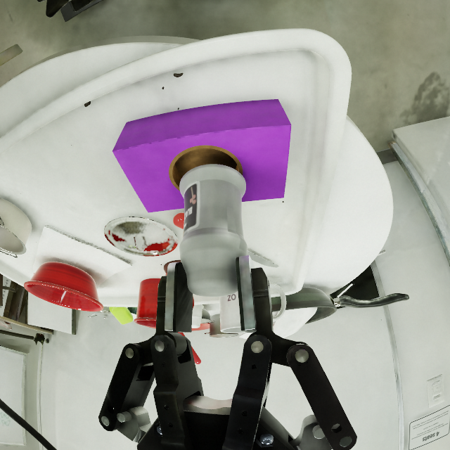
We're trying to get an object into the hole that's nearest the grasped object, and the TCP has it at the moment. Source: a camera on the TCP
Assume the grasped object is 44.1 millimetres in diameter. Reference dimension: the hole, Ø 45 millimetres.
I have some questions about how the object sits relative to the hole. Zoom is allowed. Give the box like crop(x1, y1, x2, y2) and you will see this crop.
crop(90, 100, 310, 320)
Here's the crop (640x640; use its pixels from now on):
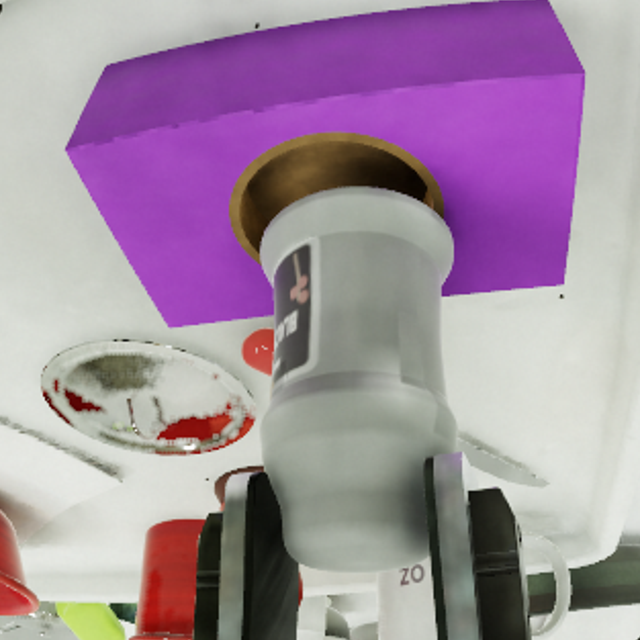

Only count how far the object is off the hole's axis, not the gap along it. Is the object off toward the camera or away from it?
away

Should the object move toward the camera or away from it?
toward

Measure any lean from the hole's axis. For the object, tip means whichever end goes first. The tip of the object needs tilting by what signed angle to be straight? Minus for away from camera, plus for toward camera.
-5°

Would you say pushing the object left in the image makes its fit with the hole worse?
No

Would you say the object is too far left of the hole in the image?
No

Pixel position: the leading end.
(357, 250)

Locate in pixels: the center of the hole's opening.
(336, 218)

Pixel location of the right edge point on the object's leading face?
(452, 251)

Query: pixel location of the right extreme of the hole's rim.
(433, 218)

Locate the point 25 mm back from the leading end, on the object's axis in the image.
(357, 344)

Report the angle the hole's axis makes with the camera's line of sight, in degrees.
44

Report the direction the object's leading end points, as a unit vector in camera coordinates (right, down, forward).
[-0.03, -0.88, 0.48]

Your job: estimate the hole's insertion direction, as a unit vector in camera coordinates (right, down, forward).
[-0.04, -0.83, 0.56]

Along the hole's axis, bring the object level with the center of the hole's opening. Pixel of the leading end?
(356, 230)
